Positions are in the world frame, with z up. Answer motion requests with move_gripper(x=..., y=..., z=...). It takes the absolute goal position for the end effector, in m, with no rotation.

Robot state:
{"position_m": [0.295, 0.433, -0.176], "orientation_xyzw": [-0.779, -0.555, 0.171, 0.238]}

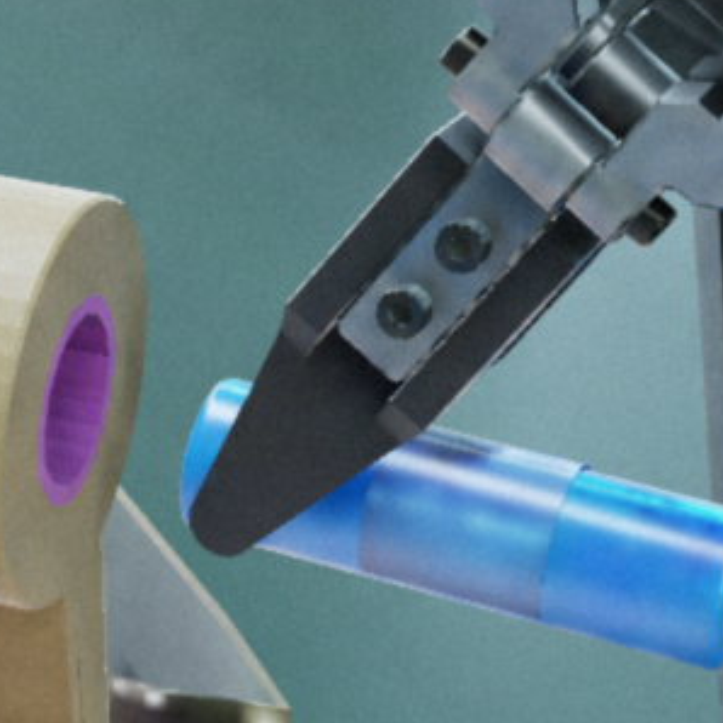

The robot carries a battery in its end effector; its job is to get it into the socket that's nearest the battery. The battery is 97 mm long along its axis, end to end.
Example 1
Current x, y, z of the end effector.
[0.295, 0.433, -0.176]
